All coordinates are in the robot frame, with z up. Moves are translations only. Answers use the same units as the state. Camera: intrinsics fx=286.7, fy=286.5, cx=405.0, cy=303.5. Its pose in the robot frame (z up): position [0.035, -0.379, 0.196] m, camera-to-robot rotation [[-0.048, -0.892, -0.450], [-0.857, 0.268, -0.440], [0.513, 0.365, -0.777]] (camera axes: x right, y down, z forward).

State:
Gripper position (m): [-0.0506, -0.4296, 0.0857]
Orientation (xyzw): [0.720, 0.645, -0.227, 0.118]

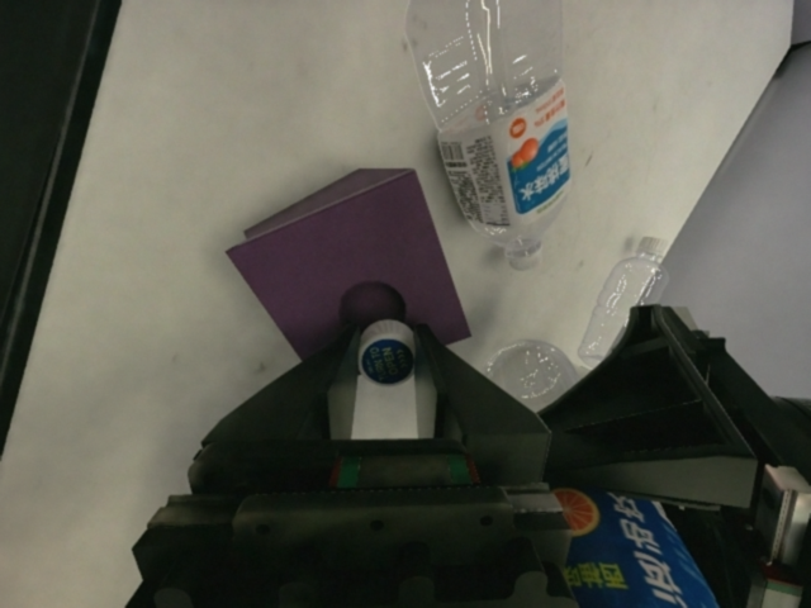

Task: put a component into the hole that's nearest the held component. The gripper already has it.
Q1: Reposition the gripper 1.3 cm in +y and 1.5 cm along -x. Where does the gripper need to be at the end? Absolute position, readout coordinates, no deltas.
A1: [-0.0656, -0.4166, 0.0857]
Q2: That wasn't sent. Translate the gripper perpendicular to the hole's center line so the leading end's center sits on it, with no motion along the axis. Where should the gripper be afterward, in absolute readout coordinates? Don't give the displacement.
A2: [-0.0322, -0.4237, 0.0825]
